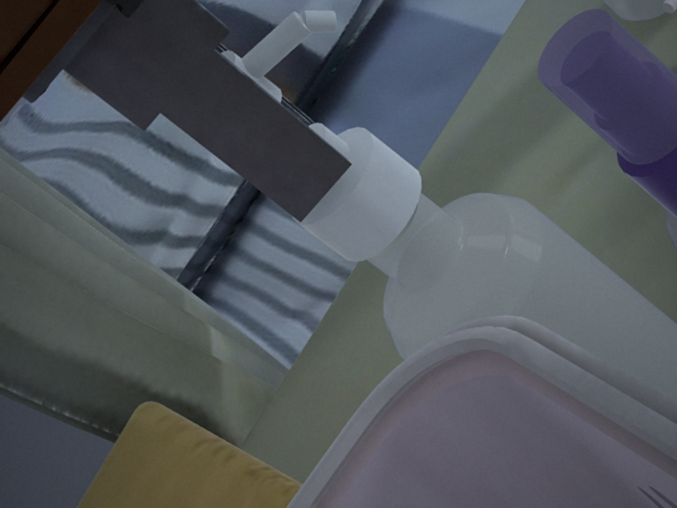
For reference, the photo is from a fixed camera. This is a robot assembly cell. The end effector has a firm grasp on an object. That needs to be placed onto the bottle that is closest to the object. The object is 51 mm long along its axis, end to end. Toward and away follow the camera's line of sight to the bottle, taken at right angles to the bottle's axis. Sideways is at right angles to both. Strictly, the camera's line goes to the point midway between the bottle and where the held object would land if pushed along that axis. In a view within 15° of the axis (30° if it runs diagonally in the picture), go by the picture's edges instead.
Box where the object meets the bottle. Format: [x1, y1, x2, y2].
[290, 130, 510, 350]
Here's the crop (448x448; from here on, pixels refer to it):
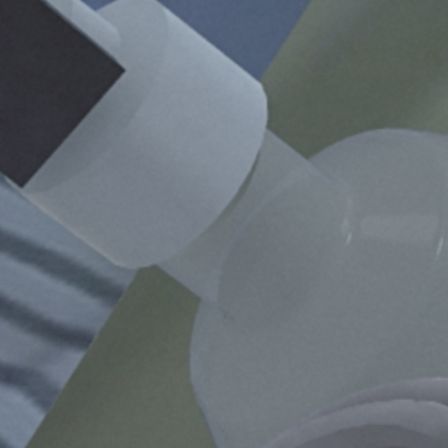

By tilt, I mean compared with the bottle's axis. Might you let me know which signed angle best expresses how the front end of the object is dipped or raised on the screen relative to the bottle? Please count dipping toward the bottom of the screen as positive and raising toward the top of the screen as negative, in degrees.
+2°

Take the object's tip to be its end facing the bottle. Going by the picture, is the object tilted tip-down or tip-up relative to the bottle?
tip-down
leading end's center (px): (185, 172)
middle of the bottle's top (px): (280, 250)
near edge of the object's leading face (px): (232, 207)
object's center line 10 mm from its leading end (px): (122, 119)
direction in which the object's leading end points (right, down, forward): [0.68, 0.55, 0.48]
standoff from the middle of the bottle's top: 15.5 mm
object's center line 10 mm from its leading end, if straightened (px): (120, 122)
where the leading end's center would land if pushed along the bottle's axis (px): (283, 246)
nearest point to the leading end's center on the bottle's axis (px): (183, 175)
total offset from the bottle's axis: 0.4 mm
